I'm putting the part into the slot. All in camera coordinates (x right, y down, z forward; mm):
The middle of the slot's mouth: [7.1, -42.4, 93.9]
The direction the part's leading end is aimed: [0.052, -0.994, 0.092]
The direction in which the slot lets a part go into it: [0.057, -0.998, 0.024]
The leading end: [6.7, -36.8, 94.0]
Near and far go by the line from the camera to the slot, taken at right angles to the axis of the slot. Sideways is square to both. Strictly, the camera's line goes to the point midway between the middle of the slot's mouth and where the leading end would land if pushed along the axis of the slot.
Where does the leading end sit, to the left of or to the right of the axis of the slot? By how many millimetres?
Left, 0.1 mm
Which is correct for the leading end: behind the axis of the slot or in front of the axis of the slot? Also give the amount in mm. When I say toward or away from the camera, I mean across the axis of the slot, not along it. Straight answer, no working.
Behind, 0.2 mm
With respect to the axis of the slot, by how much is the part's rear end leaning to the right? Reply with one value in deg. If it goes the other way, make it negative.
0
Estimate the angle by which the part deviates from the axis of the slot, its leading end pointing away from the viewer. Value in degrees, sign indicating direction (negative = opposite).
4
